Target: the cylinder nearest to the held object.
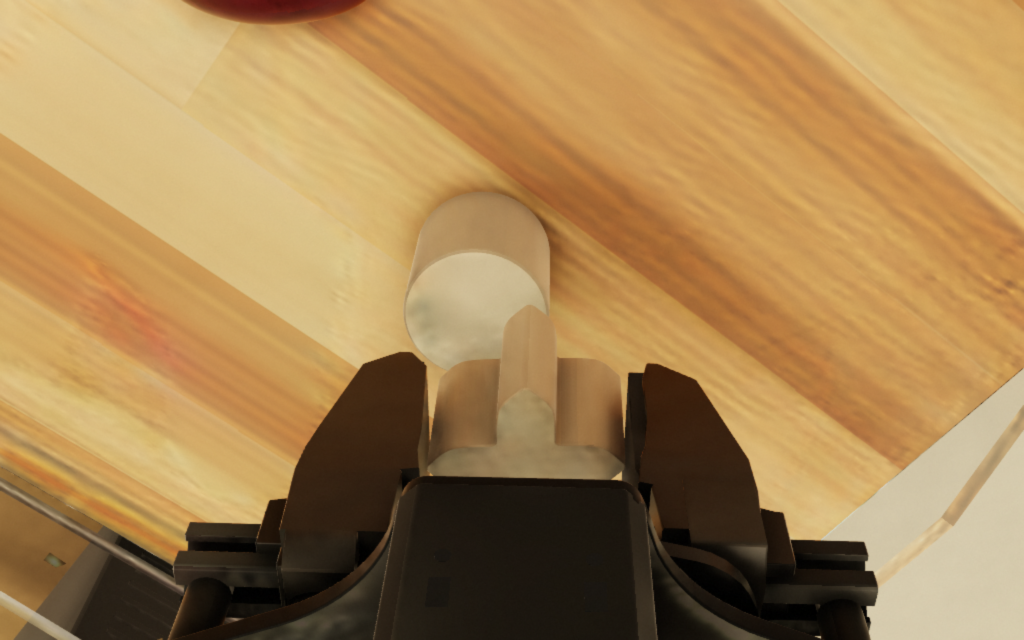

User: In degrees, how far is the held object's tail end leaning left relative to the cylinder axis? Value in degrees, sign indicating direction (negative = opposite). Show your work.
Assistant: Leading end at (529, 379)
20 mm back along its center line: (526, 450)
If it were straight, that would be at (527, 441)
The difference has a component of 0.2 px left
At about 5.88 px/mm, that's 0.2 / 5.88 = 0.0 mm
Its tail end leans asin(0.0 / 20) = 0° that way
Final answer: 0
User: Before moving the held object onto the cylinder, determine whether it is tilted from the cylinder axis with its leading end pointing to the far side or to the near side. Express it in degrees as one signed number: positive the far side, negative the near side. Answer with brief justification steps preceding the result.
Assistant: If it were straight, the held object would be seen about 32° from end-on
It's seen about 37° from end-on
Its tail end leans 37 - 32 = 5° to the far side, so its leading end points to the near side
Final answer: -5
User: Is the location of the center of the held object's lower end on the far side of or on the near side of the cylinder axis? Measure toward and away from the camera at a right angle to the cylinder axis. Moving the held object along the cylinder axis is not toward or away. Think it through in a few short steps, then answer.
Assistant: Leading end at (529, 379), cylinder at (475, 316)
Gap along the axis ≈ 18.2 mm
Pushed straight on, it lands at (531, 330)
Its miss has a component of 10.2 px to the far side
Scale that way ≈ 4.44 px/mm
Offset = 10.2 / 4.44 = 2.3 mm
Final answer: far side
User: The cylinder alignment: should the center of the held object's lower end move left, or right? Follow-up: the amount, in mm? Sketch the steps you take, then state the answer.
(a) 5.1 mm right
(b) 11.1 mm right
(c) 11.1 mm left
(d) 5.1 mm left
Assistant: Leading end at (529, 379), cylinder at (475, 316)
Gap along the axis ≈ 18.2 mm
Pushed straight on, it lands at (531, 330)
Its miss has a component of 56.1 px right
Scale that way ≈ 5.07 px/mm
Offset = 56.1 / 5.07 = 11.1 mm
Final answer: c
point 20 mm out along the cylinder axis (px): (469, 369)
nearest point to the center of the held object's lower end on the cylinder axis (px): (470, 364)
